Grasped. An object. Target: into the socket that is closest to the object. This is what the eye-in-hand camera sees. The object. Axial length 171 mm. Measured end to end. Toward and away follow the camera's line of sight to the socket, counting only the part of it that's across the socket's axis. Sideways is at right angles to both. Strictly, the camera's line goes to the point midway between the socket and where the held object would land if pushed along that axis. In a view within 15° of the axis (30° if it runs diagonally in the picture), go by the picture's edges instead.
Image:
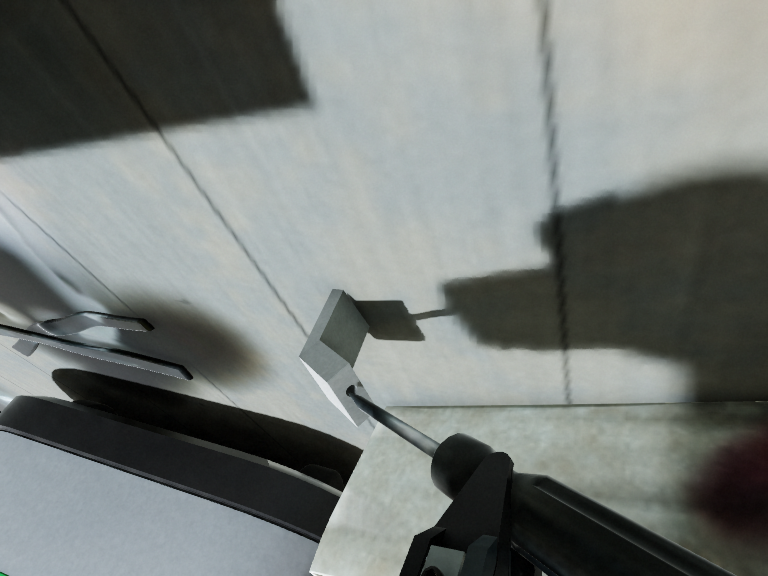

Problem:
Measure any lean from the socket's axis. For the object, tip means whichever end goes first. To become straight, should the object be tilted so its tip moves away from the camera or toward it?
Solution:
It should be tilted so its tip moves toward the camera.
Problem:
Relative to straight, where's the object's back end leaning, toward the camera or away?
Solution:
It's leaning toward the camera.
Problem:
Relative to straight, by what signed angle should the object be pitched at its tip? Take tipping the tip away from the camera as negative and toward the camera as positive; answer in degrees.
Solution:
+11°
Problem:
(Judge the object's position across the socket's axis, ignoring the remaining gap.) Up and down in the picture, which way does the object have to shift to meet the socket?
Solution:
Up
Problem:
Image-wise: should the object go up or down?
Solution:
Up
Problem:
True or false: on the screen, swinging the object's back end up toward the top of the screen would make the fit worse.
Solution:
True
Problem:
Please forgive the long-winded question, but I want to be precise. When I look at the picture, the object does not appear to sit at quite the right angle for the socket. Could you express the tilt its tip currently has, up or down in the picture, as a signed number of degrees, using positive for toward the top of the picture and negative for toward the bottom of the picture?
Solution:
-5°
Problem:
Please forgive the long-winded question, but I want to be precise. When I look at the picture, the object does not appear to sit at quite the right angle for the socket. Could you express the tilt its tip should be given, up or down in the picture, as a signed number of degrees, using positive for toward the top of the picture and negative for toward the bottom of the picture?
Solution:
+5°
